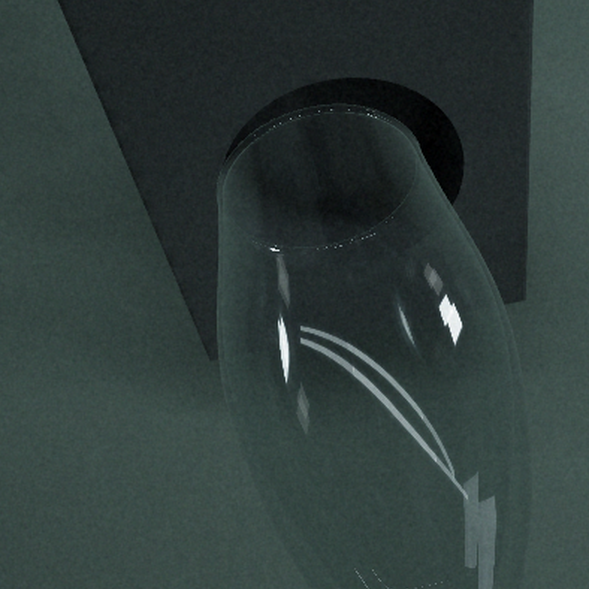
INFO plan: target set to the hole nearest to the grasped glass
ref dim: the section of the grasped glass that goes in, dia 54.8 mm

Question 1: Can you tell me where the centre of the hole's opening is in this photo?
(344, 183)

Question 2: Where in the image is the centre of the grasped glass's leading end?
(321, 182)

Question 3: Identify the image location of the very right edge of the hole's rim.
(464, 160)

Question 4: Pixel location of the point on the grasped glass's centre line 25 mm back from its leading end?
(342, 265)

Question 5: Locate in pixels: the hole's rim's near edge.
(326, 80)

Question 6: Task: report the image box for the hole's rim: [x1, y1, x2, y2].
[220, 78, 464, 269]

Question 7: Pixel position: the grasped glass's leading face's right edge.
(422, 159)

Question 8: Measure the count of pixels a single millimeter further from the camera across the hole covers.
3.1

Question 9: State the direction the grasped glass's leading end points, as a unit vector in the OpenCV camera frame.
[-0.20, -0.76, 0.61]

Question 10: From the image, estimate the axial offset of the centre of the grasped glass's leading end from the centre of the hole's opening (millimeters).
4.4

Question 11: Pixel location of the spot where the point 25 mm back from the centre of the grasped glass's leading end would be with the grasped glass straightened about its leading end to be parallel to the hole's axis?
(333, 256)

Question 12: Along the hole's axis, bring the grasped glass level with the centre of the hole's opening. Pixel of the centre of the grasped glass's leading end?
(319, 171)

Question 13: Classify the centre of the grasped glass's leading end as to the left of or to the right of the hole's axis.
left

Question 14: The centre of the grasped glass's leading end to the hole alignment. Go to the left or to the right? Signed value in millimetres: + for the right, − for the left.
5.4

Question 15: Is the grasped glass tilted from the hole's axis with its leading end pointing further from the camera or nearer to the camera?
nearer

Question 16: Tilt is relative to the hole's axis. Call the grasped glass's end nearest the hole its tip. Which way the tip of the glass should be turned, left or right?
It should be turned to the right.

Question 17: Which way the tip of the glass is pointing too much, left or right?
It points too much to the left.

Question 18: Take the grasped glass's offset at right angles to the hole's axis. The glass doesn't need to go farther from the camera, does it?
Yes, it does.

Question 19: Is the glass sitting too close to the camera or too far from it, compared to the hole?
Too close

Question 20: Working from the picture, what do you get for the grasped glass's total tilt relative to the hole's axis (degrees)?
9
